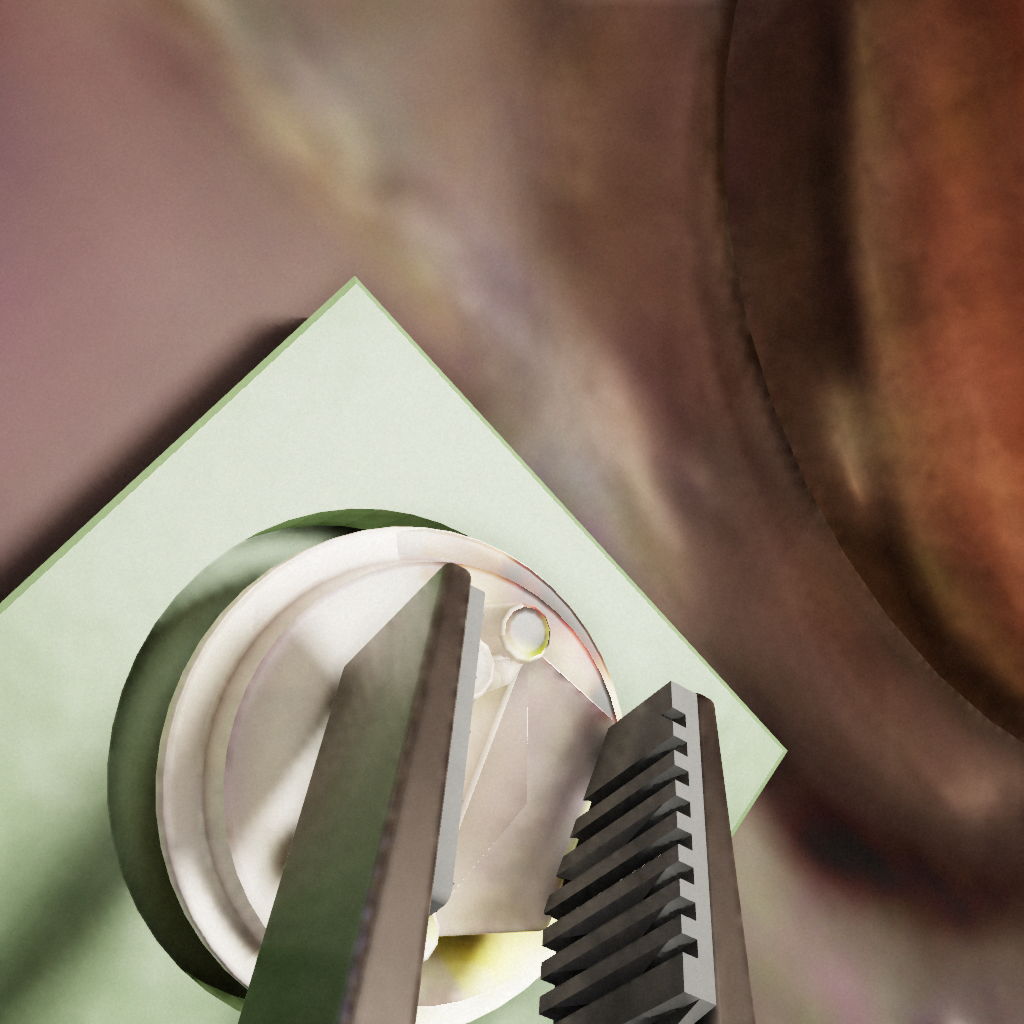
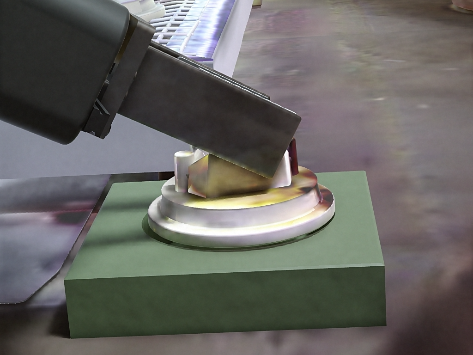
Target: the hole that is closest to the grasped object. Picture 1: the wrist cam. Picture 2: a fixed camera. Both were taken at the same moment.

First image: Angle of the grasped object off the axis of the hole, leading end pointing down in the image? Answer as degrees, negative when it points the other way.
0
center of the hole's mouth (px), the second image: (238, 215)
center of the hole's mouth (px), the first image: (374, 762)
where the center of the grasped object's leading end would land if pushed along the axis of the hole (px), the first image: (400, 772)
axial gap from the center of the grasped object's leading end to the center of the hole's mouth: 1.5 mm
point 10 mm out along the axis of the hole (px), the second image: (236, 189)
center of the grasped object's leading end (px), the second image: (241, 215)
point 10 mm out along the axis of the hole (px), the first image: (401, 764)
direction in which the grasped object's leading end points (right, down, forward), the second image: [0.07, 0.95, 0.29]
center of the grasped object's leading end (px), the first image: (404, 772)
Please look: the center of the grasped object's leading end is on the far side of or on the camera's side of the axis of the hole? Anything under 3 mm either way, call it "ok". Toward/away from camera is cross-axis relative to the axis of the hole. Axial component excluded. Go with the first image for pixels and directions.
far side
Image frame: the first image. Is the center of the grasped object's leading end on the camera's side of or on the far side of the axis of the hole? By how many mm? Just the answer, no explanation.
far side, 4.0 mm
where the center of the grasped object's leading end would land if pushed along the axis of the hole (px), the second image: (241, 218)
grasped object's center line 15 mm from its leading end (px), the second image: (238, 175)
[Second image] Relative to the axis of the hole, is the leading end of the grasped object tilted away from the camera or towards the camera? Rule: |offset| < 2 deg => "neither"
neither
